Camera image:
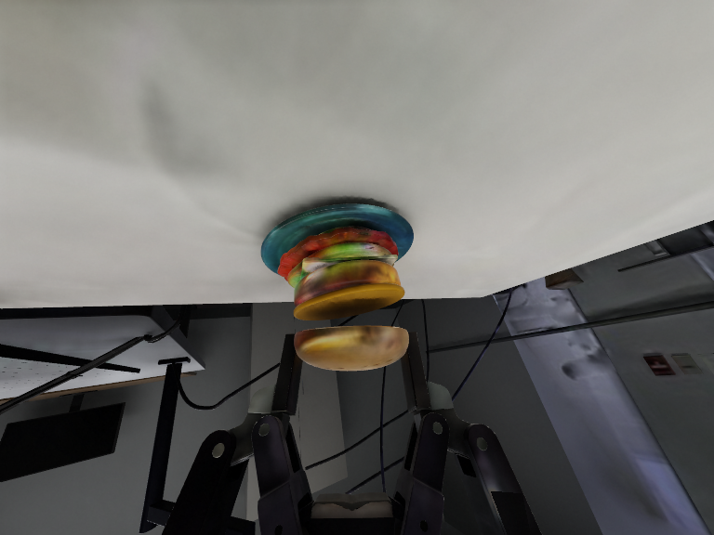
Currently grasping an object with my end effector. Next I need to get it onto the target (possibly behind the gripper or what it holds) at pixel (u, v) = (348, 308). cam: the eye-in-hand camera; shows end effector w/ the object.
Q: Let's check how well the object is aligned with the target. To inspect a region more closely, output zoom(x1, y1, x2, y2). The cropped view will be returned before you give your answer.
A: zoom(230, 200, 420, 390)
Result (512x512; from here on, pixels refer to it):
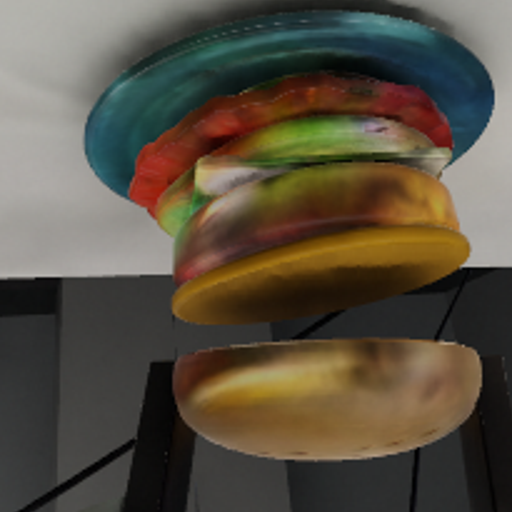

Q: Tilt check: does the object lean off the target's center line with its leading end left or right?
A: right

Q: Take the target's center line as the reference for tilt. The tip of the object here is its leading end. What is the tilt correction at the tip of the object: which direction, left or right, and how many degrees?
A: Left, 8°

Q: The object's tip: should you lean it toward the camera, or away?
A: away

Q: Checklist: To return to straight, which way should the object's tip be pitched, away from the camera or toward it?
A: The tip should be pitched 2° away from the camera.

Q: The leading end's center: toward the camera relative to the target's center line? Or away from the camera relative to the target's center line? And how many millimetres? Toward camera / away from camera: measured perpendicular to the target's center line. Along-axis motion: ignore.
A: Hard to tell from this view: probably between 2 mm toward and 9 mm away. I'd look again from closer, or from another side.

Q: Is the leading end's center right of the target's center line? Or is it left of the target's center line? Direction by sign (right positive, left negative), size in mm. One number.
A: 0

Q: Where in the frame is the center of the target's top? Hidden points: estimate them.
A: (320, 291)

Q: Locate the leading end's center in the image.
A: (329, 354)

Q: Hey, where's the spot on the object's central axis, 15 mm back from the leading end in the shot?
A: (330, 425)

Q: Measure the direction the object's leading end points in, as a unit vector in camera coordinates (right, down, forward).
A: [-0.03, -0.93, 0.37]

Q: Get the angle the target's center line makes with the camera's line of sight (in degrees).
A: 78

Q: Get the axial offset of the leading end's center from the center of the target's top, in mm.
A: 14

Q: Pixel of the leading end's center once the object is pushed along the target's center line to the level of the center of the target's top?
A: (320, 295)
